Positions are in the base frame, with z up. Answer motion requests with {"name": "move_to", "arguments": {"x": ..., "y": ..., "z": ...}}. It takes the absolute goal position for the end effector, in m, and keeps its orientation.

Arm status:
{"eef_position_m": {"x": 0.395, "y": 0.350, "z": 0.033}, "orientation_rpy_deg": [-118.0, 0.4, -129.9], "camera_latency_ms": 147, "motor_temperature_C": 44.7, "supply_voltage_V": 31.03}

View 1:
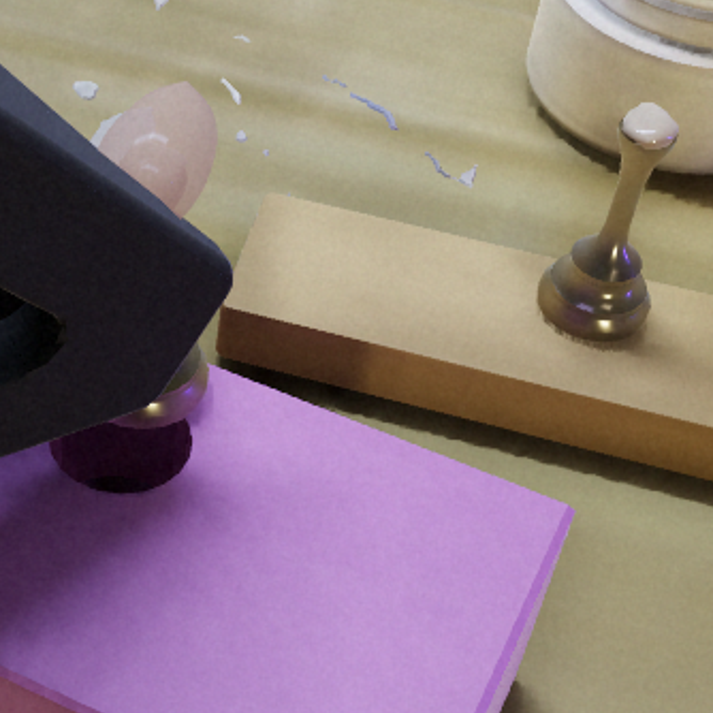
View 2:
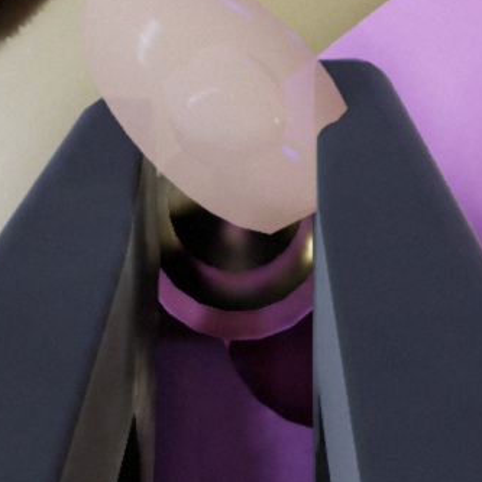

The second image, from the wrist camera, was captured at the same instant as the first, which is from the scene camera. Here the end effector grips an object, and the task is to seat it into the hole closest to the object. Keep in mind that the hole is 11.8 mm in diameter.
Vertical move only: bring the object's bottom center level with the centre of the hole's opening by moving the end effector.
{"name": "move_to", "arguments": {"x": 0.395, "y": 0.350, "z": 0.033}}

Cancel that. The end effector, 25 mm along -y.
{"name": "move_to", "arguments": {"x": 0.395, "y": 0.325, "z": 0.033}}
